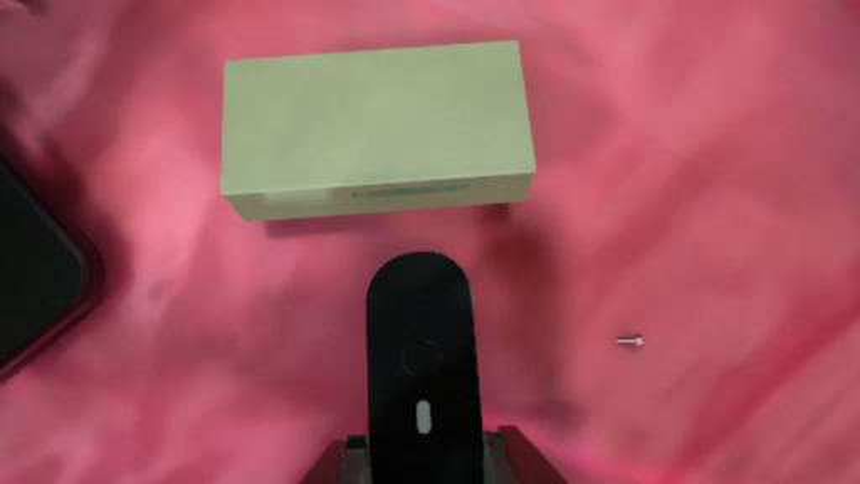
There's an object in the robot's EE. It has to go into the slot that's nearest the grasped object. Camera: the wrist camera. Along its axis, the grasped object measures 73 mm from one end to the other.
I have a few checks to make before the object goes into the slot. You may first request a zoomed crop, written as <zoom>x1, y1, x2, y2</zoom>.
<zoom>210, 50, 630, 470</zoom>
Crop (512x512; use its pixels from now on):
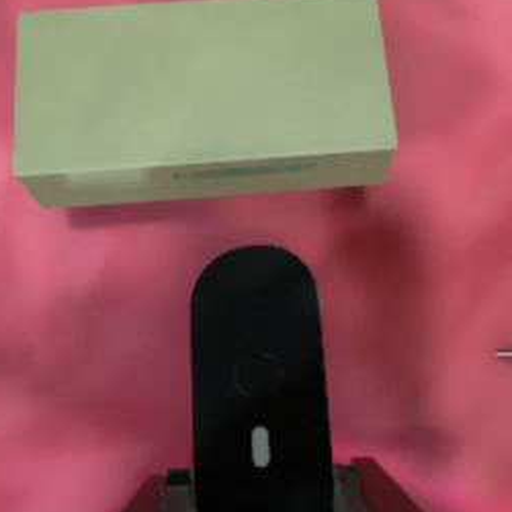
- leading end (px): x=251, y=246
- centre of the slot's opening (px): x=244, y=171
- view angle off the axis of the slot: 67°
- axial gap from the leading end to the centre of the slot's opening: 9.1 mm
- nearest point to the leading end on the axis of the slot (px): x=249, y=235
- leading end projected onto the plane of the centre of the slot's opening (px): x=246, y=185
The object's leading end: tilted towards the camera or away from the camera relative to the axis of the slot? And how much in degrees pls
away, 2°
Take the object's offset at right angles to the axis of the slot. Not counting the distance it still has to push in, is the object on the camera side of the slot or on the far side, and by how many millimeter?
On the far side, 5.0 mm.
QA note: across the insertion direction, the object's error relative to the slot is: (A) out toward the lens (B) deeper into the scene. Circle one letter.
B
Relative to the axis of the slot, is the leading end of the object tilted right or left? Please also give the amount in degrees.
right, 1°
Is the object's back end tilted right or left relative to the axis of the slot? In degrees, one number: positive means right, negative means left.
-1
